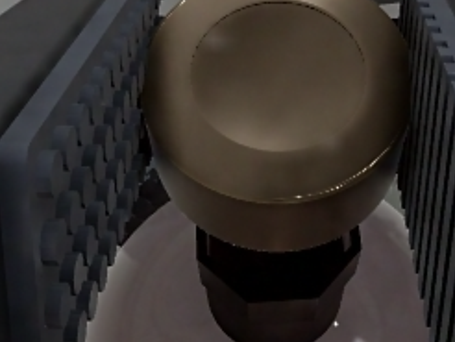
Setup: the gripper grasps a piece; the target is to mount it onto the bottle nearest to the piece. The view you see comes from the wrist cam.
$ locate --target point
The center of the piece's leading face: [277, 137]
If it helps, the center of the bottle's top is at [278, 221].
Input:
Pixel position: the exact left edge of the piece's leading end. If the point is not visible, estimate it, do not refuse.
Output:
[154, 134]

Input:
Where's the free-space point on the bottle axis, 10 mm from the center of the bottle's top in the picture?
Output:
[279, 191]

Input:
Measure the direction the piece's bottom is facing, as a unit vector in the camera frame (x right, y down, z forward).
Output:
[-0.03, 0.49, 0.87]

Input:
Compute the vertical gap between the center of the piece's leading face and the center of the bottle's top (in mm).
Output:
20.1

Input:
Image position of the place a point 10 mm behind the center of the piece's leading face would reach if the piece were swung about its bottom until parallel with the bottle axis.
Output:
[279, 94]

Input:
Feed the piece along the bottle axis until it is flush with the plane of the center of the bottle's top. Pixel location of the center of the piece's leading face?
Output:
[275, 206]

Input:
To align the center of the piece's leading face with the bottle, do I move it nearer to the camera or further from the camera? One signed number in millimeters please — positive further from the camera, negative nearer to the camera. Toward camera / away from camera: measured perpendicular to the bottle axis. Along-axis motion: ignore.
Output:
-2.3

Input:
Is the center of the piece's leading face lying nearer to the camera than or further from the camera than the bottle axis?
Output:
Further

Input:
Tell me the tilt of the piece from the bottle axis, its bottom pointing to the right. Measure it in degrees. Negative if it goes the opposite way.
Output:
+1
